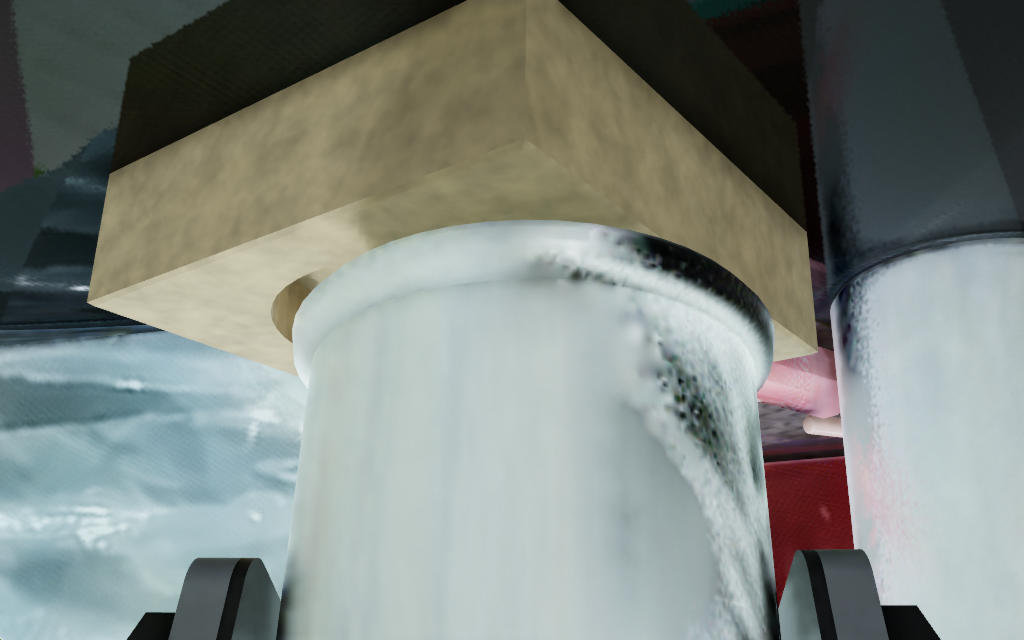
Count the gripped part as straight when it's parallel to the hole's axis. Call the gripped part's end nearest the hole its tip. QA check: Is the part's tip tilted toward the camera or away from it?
The tip is tilted 7° away from the camera.
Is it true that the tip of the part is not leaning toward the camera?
Yes
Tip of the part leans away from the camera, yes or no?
Yes
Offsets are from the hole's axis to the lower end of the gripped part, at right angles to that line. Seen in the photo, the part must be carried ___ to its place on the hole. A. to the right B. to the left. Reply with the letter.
B
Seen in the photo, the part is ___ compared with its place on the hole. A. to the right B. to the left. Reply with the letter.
A
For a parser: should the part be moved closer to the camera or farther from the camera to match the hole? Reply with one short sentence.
It should be moved farther from the camera.
